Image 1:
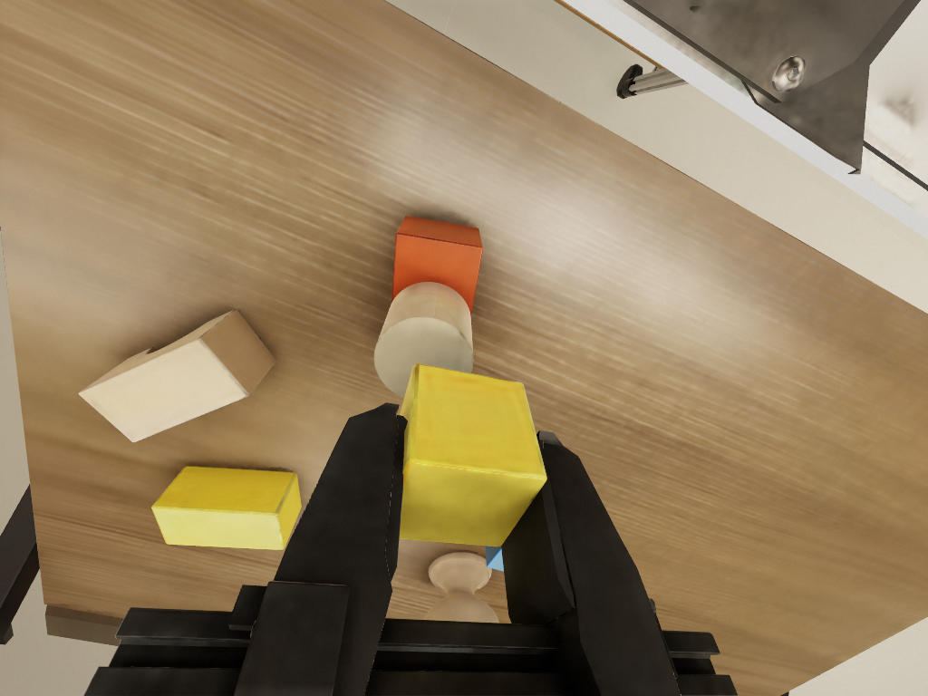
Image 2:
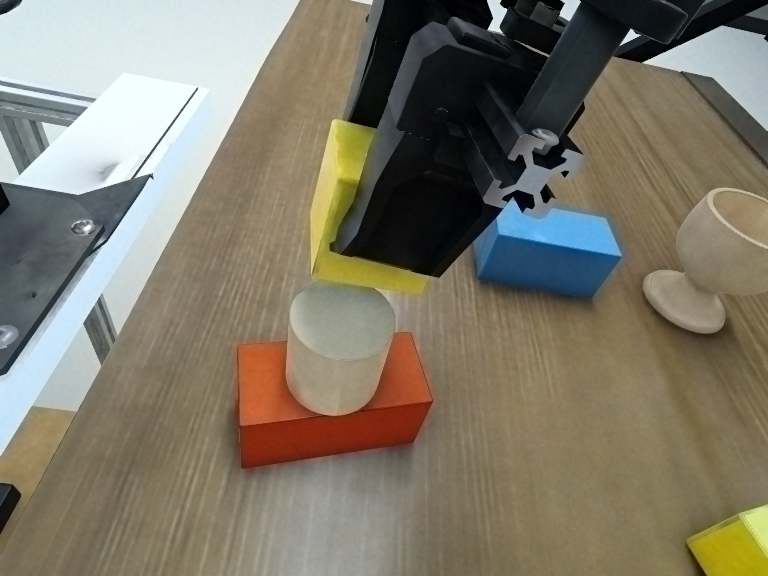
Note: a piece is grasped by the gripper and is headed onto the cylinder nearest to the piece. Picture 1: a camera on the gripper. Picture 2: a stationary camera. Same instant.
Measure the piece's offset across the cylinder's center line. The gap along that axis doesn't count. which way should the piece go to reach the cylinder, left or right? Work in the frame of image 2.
left

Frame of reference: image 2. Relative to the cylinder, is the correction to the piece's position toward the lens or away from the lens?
Toward the lens

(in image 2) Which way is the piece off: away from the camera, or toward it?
away

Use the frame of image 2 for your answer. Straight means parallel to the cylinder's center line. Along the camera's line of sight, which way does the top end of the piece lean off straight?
Away from the camera

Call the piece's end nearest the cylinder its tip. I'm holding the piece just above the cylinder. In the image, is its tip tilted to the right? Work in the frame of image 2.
No

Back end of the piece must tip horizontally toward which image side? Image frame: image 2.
Left
